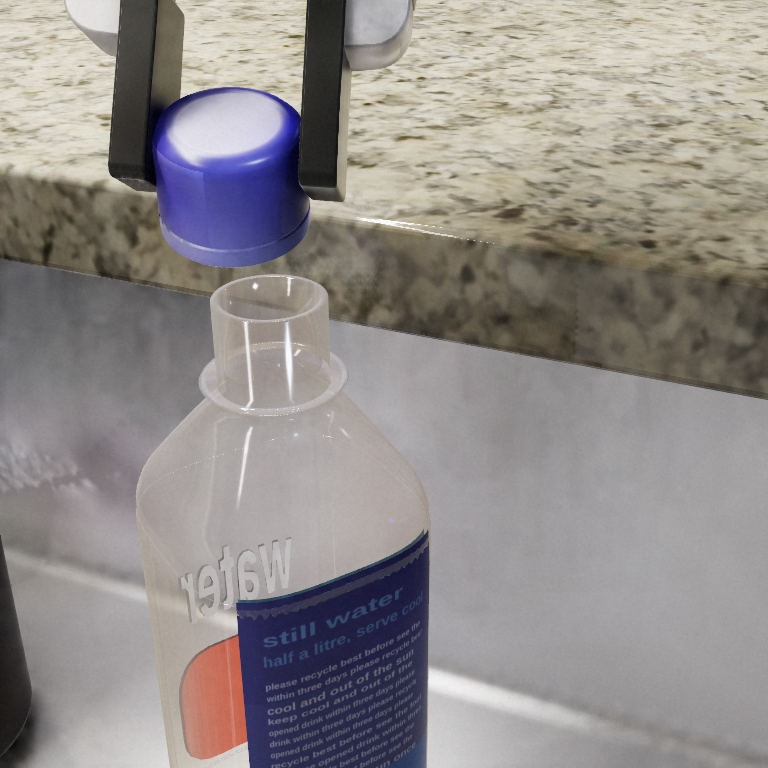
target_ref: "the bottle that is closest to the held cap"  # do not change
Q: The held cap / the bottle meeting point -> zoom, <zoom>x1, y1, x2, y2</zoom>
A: <zoom>60, 80, 410, 430</zoom>
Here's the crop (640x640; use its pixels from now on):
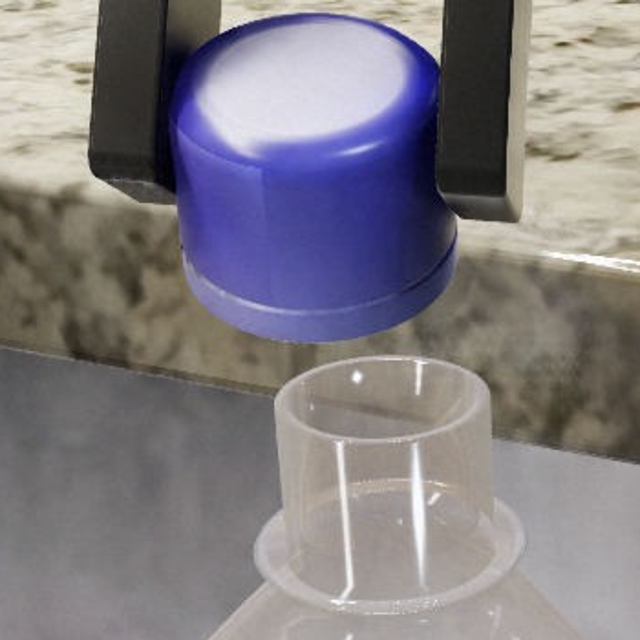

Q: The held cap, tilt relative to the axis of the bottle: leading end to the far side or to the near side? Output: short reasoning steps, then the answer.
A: If it were straight, the held cap would be seen about 69° from end-on
It's seen about 53° from end-on
Its top leans 69 - 53 = 16° to the near side, so its leading end points to the far side
So: Far side

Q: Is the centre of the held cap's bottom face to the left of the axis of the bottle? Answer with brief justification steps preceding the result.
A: Leading end at x=322, y=257, bottle at x=383, y=398
Gap along the axis ≈ 18.1 mm
Pushed straight on, it lands at x=332, y=403
Its miss has a component of 50.7 px left
Scale that way ≈ 8.61 px/mm
Offset = 50.7 / 8.61 = 5.9 mm
So: Yes

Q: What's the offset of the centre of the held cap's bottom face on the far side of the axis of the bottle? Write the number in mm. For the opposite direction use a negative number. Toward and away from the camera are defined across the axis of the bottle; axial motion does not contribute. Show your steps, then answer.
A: Leading end at x=322, y=257, bottle at x=383, y=398
Gap along the axis ≈ 18.1 mm
Pushed straight on, it lands at x=332, y=403
Its miss has a component of 2.6 px to the near side
Scale that way ≈ 3.56 px/mm
Offset = 2.6 / 3.56 = 0.7 mm
So: -0.7
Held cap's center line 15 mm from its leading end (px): x=312, y=145
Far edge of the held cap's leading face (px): x=317, y=177
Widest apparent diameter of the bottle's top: 216 px
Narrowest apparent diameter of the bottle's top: 89 px
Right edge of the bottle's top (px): x=490, y=392
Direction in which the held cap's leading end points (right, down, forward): [-0.02, 0.70, 0.71]
